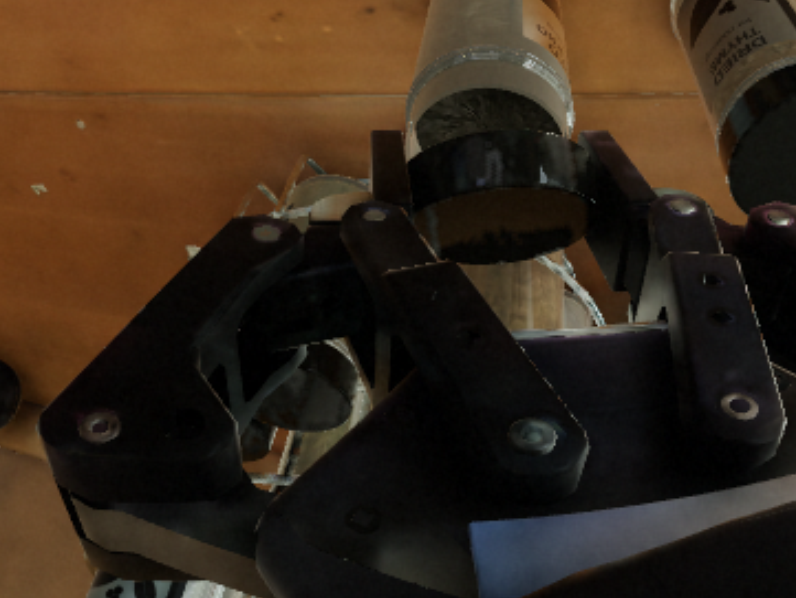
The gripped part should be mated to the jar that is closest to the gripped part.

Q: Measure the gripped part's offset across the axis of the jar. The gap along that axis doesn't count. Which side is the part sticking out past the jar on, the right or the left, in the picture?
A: right
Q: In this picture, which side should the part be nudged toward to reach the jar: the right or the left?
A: It should be nudged toward the left.
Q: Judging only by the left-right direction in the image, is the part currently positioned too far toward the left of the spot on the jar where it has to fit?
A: No
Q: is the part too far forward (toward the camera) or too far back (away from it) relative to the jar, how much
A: too far forward, 2.6 mm
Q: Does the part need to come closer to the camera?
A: No.
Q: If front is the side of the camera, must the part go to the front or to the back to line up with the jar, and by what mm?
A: To the back, 2.6 mm.
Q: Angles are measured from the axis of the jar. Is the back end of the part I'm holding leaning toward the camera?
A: No.
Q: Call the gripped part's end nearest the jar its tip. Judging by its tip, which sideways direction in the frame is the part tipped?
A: Left
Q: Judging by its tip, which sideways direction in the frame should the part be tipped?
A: Right
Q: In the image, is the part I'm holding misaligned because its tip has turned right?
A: No
